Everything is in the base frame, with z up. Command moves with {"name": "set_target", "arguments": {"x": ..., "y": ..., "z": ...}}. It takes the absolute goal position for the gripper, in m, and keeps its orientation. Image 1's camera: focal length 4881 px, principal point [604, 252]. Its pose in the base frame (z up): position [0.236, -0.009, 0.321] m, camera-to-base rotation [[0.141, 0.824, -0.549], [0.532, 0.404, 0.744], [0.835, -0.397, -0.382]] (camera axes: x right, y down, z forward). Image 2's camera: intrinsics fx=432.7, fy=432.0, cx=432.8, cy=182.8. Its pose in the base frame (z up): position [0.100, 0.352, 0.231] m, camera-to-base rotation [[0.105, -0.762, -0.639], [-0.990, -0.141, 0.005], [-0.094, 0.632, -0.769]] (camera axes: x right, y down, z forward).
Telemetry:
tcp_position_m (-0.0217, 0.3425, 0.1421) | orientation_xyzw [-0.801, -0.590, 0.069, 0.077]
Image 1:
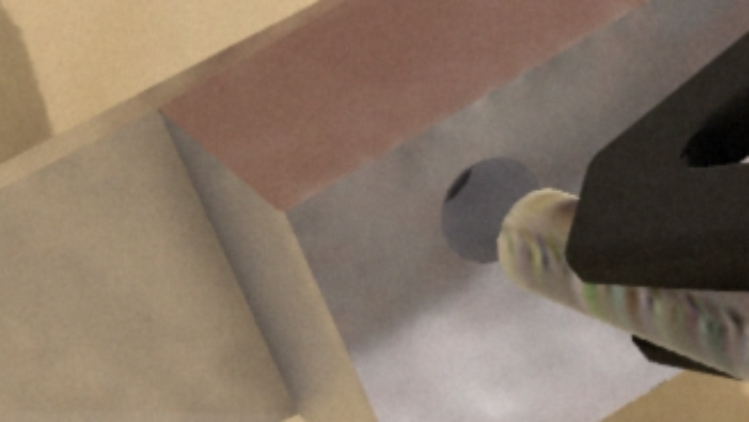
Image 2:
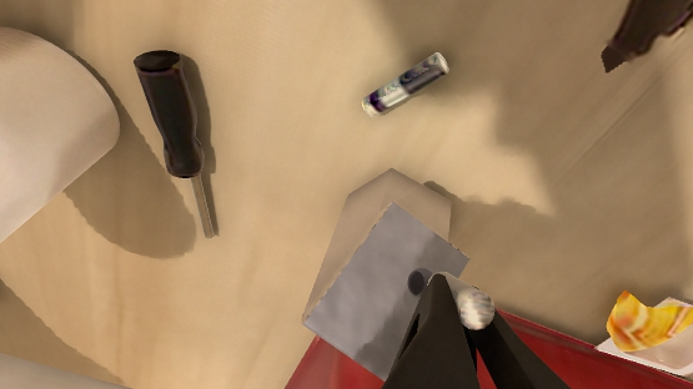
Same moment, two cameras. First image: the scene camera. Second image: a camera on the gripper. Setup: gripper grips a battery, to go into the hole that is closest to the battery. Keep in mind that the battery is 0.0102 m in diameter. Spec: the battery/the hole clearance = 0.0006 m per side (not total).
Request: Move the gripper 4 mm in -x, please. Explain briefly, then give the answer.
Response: Now at (-0.0217, 0.3425, 0.1421)
Move by (-0.0040, 0.0000, 0.0000)
x: -0.0217 - 0.0040 = -0.0257
y: 0.3425 + 0.0000 = 0.3425
z: 0.1421 + 0.0000 = 0.1421
Final answer: {"name": "set_target", "arguments": {"x": -0.0257, "y": 0.3425, "z": 0.1421}}

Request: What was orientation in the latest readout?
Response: [-0.801, -0.590, 0.069, 0.077]

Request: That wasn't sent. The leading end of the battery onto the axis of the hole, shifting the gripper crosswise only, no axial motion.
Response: {"name": "set_target", "arguments": {"x": -0.0207, "y": 0.3458, "z": 0.1422}}
